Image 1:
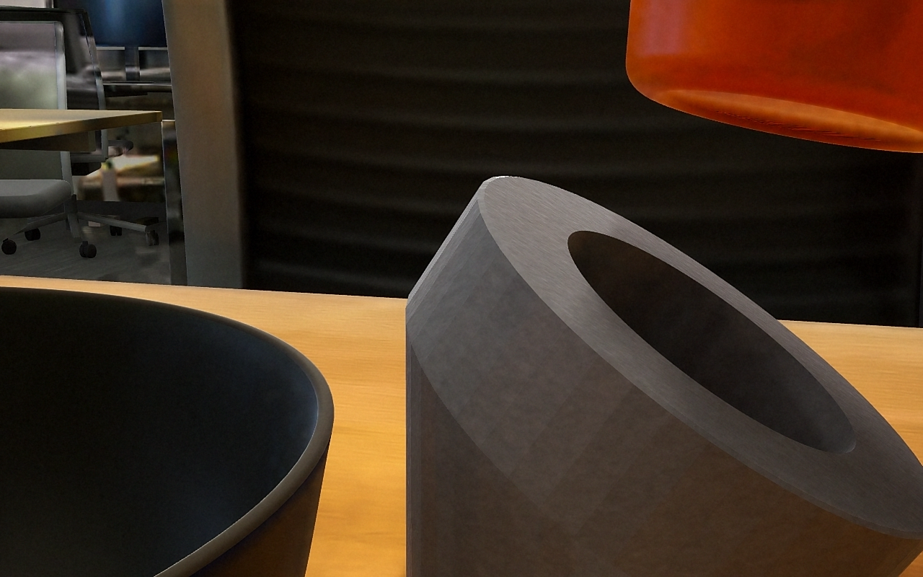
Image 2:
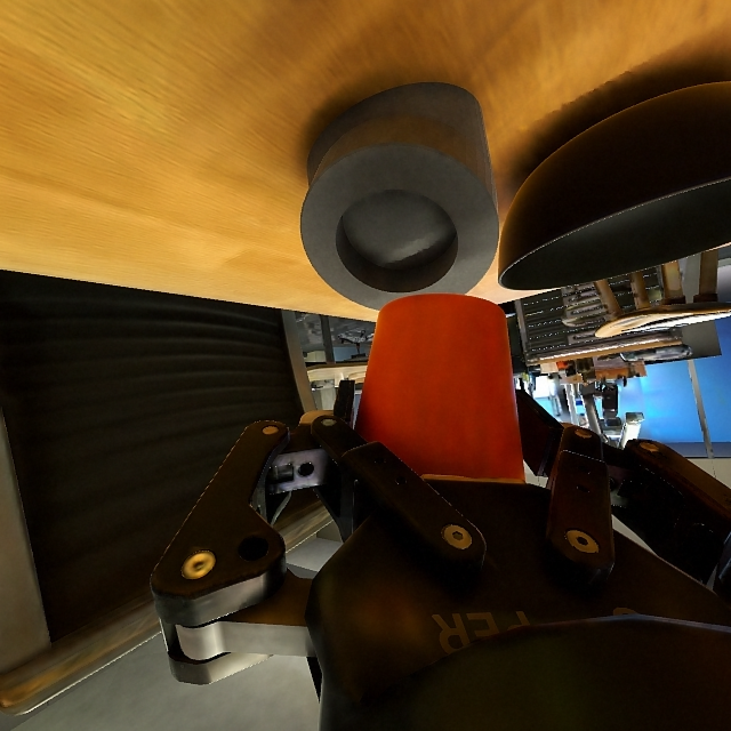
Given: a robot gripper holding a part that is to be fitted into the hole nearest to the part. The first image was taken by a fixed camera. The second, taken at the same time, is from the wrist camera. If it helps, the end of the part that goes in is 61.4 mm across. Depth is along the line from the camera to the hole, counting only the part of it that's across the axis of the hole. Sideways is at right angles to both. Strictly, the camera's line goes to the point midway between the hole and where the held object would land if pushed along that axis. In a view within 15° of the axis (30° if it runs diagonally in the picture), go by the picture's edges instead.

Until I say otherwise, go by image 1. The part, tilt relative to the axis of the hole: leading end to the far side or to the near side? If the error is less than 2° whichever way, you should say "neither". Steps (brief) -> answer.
If it were straight, the part would be seen about 87° from end-on
It's seen about 97° from end-on
Its tail end leans 97 - 87 = 10° to the far side, so its leading end points to the near side
Answer: Near side
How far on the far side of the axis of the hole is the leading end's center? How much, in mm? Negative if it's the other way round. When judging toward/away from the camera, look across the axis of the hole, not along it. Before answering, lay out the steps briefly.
Image 1: leading end at (795, 122), hole at (710, 334)
Image 2: leading end at (440, 310), hole at (395, 248)
Let g be the gap along the axis, d the offset away from image 1's camera, and s the offset to the right in image 1
s ≈ -10.7 mm
In image 1 it looks 35.2 mm out along the axis: 0.97 g + 0.23 d + 0.01 s = 35.2
In image 2 it looks 25.4 mm across the axis (right is positive): -0.85 d - 0.53 s = 25.4
Solving: g = 41.9 mm, d = -23.2 mm
Answer: -23.2
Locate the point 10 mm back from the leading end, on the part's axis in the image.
(809, 60)
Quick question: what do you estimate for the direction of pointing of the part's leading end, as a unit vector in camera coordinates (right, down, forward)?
[-0.20, 0.98, 0.09]
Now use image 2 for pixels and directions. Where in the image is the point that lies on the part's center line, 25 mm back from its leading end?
(437, 364)
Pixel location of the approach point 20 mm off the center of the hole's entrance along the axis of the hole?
(390, 274)
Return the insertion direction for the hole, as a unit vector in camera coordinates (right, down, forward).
[0.16, -0.84, 0.53]
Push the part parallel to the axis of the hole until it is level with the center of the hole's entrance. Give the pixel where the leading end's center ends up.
(443, 251)
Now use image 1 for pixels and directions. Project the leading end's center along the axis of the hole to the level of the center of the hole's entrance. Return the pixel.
(643, 323)
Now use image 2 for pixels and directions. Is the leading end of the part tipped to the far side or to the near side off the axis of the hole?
Near side
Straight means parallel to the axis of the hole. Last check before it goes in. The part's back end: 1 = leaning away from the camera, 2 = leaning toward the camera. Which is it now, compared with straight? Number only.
1
